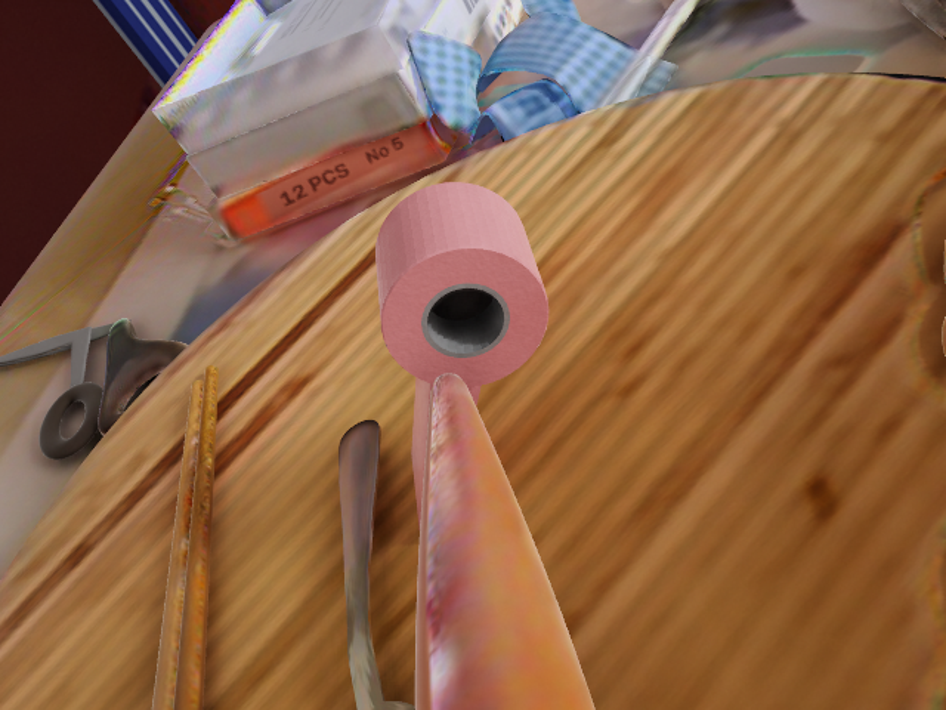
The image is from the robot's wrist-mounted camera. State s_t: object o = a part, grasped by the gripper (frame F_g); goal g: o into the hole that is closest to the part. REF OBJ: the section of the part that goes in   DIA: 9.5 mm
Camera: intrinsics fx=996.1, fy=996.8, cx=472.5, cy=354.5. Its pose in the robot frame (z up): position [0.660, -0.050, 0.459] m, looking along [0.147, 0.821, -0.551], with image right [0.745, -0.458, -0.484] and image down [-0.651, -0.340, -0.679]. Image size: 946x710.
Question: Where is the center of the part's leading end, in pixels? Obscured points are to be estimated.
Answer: (447, 380)
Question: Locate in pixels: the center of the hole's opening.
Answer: (465, 321)
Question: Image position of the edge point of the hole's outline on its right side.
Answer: (504, 314)
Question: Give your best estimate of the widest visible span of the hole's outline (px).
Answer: 78 px
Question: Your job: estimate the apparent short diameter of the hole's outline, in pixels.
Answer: 64 px
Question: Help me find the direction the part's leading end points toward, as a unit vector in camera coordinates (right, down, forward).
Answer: [-0.12, -0.57, 0.82]
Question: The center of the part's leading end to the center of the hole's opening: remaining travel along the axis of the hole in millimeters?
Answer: 10.2 mm
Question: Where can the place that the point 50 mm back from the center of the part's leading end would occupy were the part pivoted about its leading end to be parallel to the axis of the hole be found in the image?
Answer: (479, 575)
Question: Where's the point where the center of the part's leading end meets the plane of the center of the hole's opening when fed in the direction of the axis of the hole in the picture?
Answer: (442, 350)
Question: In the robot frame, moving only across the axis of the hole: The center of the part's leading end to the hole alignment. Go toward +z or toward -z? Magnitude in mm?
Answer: +z, 3.5 mm
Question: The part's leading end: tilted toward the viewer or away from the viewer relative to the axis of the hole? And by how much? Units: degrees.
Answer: 0 degrees
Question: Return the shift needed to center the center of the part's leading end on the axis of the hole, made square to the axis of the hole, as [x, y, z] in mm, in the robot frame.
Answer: [6.8, -3.0, 3.5]
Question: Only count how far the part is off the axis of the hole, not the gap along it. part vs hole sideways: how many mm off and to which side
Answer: 5.7 mm, left
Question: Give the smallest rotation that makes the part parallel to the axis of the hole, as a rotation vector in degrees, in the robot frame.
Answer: [0, 0, 0]
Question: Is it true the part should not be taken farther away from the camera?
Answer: Yes
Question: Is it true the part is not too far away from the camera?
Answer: No
